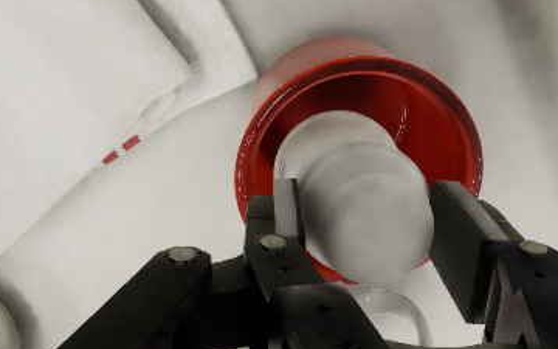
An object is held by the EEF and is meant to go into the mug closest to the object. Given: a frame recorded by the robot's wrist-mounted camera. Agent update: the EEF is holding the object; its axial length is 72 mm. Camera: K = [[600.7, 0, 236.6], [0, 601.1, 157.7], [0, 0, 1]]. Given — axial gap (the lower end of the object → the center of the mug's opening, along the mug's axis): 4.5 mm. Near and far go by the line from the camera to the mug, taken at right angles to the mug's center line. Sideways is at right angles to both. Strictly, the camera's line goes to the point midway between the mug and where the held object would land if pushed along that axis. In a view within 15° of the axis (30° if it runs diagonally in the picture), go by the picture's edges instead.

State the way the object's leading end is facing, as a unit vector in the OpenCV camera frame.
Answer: [0.02, -0.18, 0.98]
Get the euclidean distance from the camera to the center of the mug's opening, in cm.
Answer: 22.7 cm
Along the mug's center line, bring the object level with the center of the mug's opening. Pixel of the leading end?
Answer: (335, 168)
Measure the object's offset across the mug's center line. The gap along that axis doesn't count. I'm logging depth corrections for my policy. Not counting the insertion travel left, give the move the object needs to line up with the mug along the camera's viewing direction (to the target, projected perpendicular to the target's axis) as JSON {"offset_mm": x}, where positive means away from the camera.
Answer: {"offset_mm": 7.8}
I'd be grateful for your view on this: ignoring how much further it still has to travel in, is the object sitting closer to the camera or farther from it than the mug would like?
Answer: closer
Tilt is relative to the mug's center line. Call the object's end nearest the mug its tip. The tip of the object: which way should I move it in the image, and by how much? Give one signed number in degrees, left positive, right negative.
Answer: -4°
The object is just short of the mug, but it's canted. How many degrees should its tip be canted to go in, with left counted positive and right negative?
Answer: -4°
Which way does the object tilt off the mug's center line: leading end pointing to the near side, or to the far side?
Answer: far side
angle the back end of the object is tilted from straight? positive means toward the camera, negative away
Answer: +11°
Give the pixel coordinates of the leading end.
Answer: (336, 173)
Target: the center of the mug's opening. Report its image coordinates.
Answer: (356, 180)
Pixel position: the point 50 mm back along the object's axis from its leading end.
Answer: (362, 210)
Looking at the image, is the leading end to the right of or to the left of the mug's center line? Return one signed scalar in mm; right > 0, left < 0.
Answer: -5.7
